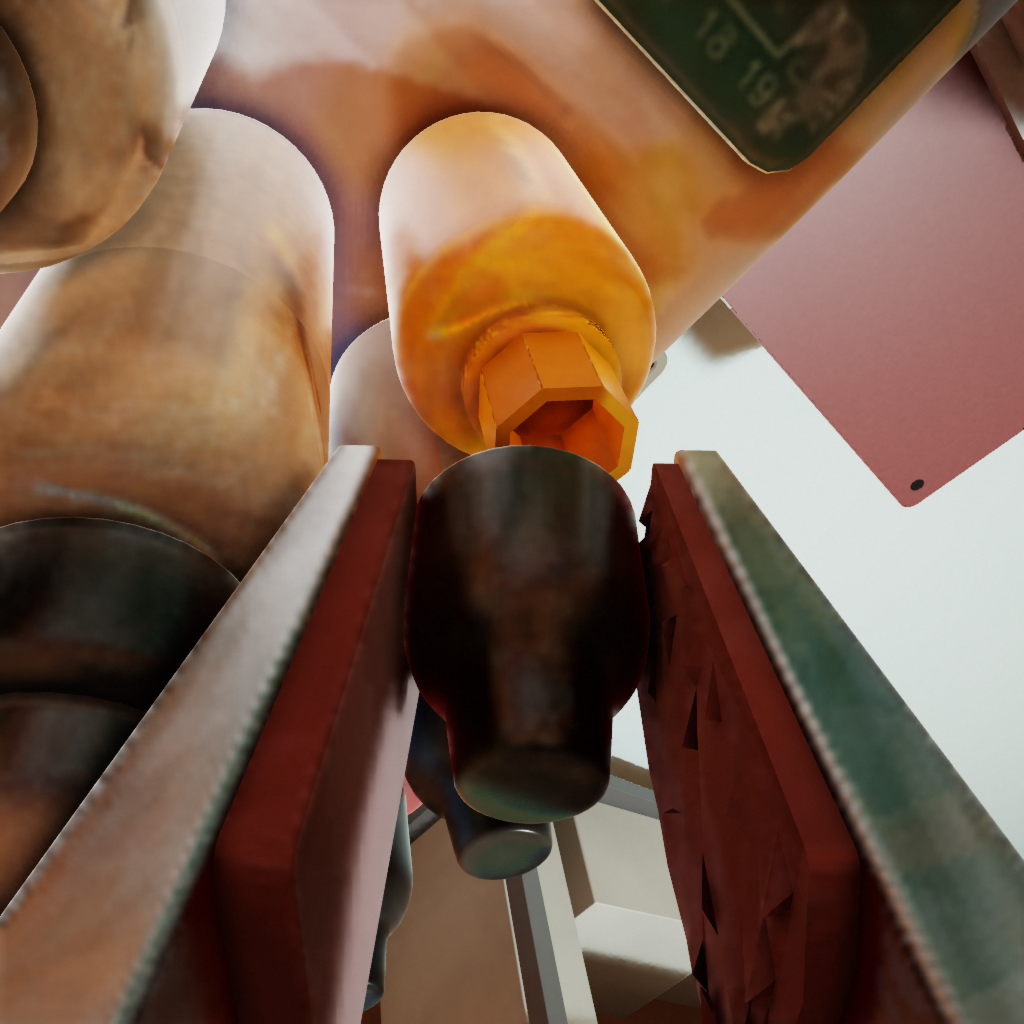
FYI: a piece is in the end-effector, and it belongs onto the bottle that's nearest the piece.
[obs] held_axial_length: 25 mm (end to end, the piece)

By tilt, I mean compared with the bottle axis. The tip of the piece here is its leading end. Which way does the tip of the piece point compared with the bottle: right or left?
Right
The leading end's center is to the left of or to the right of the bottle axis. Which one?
Left
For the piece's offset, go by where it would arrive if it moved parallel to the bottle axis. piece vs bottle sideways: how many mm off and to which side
5.9 mm, left
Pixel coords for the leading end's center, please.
(524, 530)
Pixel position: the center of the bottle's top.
(565, 450)
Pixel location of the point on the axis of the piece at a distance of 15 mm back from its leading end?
(525, 668)
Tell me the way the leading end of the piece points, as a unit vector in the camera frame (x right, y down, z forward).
[0.00, -0.67, 0.75]
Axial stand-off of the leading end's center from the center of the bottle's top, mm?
11.2 mm
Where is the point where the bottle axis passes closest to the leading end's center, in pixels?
(592, 522)
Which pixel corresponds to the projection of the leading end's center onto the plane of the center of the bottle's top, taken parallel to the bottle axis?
(503, 456)
